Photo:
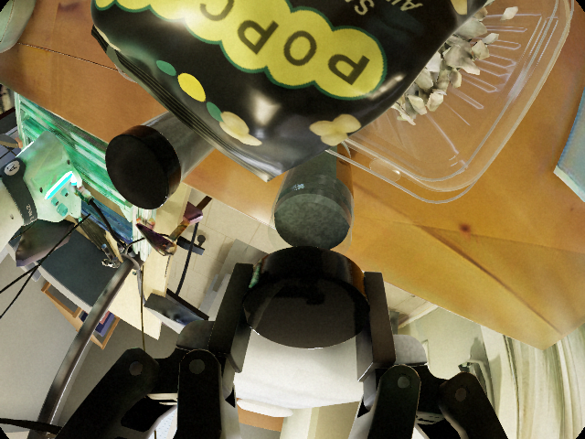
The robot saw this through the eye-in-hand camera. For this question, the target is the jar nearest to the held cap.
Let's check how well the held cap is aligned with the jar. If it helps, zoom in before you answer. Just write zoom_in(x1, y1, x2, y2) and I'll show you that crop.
zoom_in(180, 150, 420, 390)
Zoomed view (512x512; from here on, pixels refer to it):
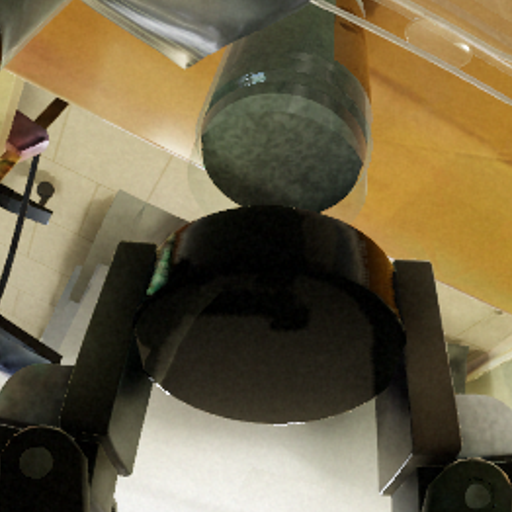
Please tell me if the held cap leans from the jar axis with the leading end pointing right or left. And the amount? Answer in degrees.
4 deg left
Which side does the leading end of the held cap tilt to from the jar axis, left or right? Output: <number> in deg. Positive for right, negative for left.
-4
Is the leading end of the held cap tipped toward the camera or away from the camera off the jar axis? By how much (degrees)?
6 deg away
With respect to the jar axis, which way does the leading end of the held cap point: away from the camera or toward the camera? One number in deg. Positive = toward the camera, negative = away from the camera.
-6
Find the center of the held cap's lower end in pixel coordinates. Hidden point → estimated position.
(271,302)
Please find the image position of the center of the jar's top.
(280,161)
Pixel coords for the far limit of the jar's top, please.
(271,217)
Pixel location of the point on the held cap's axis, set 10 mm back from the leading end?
(268,348)
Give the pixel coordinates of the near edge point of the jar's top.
(289,93)
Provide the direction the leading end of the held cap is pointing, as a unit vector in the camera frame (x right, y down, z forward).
[0.09, -0.54, 0.84]
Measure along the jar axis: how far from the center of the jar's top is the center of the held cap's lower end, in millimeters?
38.3 mm
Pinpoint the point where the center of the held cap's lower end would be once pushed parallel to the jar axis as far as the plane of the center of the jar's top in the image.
(292,162)
